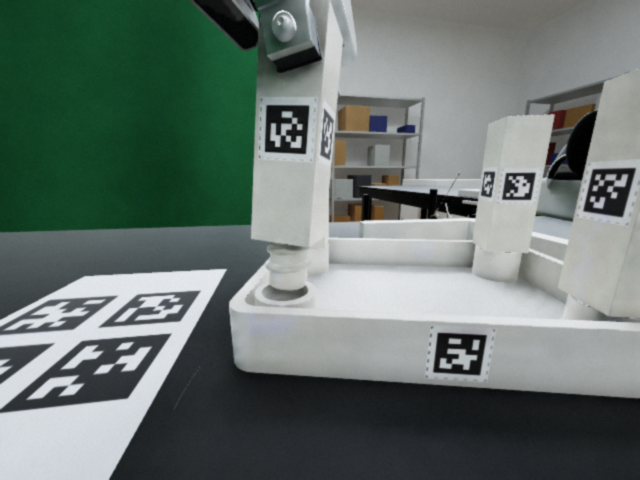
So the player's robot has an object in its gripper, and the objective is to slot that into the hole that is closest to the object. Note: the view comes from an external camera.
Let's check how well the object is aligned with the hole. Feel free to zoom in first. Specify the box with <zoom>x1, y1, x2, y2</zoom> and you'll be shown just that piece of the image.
<zoom>180, 140, 410, 370</zoom>
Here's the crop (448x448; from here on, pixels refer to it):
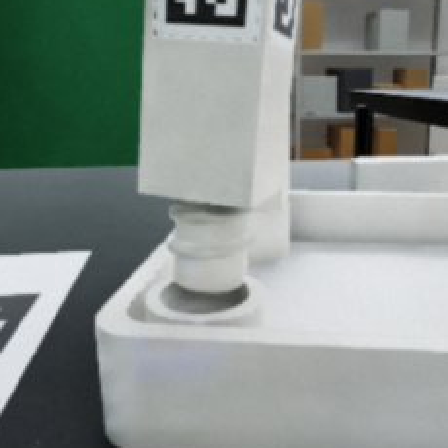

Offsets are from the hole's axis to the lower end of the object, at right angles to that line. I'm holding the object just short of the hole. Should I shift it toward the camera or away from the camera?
I should shift it toward the camera.

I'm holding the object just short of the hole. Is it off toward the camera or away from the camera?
It's off away from the camera.

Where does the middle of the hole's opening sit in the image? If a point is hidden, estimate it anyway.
(205, 292)

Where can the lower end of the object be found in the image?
(209, 280)

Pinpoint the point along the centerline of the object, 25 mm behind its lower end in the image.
(215, 193)

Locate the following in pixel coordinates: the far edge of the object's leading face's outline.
(208, 267)

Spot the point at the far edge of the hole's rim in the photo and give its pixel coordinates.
(204, 275)

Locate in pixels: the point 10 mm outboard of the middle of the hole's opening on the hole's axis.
(204, 258)

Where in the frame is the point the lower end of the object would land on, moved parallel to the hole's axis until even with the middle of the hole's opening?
(209, 284)

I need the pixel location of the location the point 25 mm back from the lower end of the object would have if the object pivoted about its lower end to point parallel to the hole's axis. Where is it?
(206, 194)
